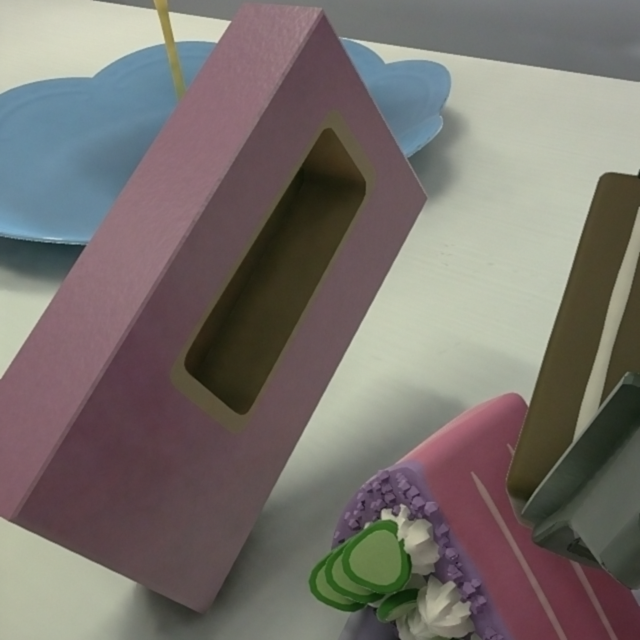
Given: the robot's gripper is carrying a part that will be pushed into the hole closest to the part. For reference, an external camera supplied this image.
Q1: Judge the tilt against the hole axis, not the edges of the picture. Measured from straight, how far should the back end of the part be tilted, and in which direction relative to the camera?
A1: 10°, toward the camera
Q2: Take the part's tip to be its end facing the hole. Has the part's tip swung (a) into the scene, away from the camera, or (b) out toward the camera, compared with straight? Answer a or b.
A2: b
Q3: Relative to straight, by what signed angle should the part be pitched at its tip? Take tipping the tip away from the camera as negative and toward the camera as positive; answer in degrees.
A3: -10°
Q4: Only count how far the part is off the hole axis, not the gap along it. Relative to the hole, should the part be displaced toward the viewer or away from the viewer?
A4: Away from the viewer
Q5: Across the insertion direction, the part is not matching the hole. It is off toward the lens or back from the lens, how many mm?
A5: Toward the lens, 4.8 mm.
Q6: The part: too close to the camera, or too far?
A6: Too close
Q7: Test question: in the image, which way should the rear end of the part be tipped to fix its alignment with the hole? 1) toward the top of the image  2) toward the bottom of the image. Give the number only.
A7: 2
